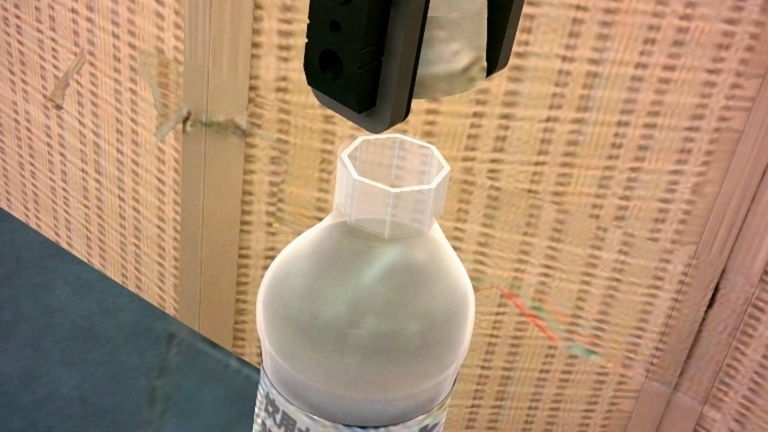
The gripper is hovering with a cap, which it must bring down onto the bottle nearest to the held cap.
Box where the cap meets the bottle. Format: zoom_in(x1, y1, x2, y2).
zoom_in(280, 0, 530, 250)
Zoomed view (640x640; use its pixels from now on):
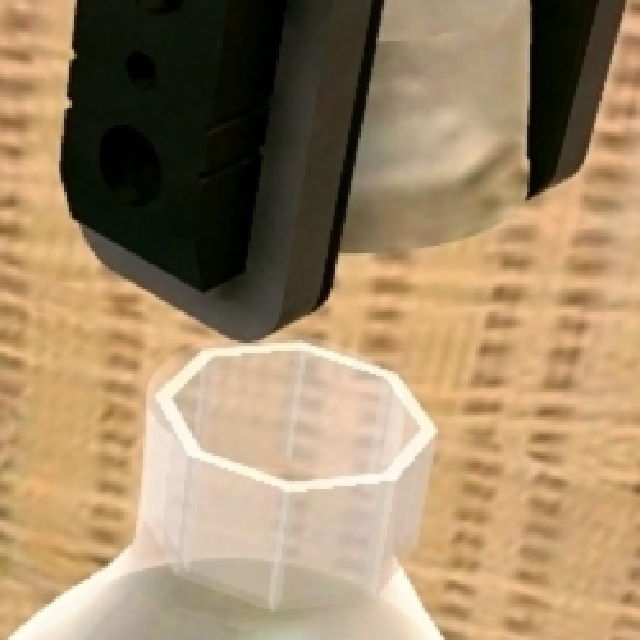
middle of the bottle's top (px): (296,412)
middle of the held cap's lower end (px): (343,183)
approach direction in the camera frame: [-0.11, 0.81, 0.57]
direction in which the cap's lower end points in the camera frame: [0.00, 0.87, 0.49]
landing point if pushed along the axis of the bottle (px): (307,426)

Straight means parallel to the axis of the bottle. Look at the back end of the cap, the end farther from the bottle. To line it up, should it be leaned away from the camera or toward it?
Toward it

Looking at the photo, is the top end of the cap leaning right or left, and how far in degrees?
Left, 7.2°

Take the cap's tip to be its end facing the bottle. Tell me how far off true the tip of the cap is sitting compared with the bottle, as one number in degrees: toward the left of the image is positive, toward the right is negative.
-7.2°

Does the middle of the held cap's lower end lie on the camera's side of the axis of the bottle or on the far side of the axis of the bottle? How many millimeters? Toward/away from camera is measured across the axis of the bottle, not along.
2 mm to the camera's side
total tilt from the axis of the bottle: 8.9 deg
